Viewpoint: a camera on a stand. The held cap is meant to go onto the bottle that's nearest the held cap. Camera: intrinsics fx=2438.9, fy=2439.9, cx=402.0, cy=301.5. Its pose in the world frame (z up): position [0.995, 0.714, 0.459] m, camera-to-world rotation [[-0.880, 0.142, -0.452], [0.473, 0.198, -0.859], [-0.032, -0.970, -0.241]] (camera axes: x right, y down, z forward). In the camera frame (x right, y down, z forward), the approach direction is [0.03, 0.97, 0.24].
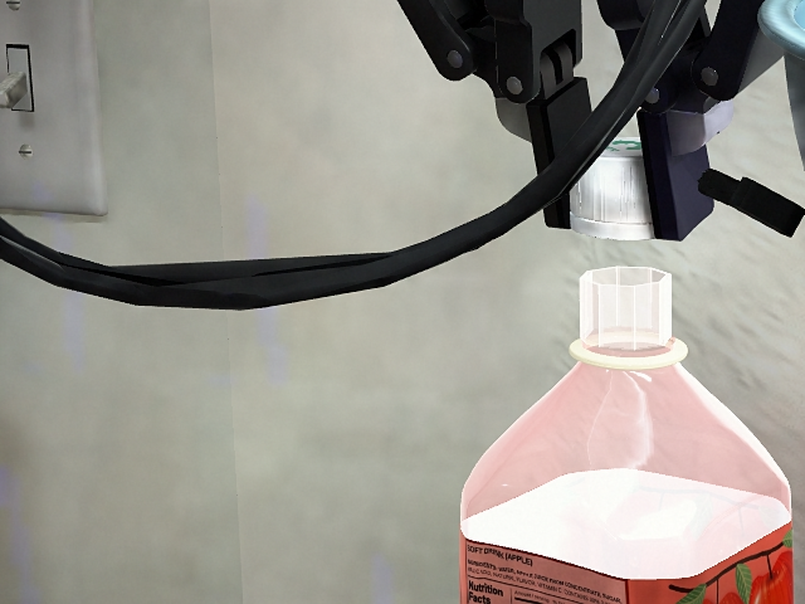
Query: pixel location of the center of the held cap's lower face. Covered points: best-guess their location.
(628, 229)
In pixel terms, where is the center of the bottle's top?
(625, 276)
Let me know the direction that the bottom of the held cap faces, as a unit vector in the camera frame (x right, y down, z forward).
[0.04, 0.97, 0.24]
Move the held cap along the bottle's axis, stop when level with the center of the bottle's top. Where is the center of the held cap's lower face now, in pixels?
(628, 272)
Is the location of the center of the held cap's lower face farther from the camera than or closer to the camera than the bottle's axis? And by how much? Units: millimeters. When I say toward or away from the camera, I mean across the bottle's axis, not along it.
farther, 3.9 mm
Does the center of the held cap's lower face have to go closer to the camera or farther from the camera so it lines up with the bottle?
closer
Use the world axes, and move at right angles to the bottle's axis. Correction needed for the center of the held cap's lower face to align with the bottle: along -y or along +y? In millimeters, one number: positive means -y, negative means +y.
-2.7
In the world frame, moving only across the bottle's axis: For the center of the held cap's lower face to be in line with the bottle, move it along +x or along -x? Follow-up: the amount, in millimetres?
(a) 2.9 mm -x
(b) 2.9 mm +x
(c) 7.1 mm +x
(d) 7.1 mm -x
b
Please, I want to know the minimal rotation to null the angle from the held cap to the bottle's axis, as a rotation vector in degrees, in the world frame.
[0, 0, 0]
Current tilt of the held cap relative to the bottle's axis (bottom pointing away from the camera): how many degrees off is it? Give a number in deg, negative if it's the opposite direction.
0
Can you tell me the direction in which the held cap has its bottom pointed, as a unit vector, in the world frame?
[-0.01, 0.01, -1.00]
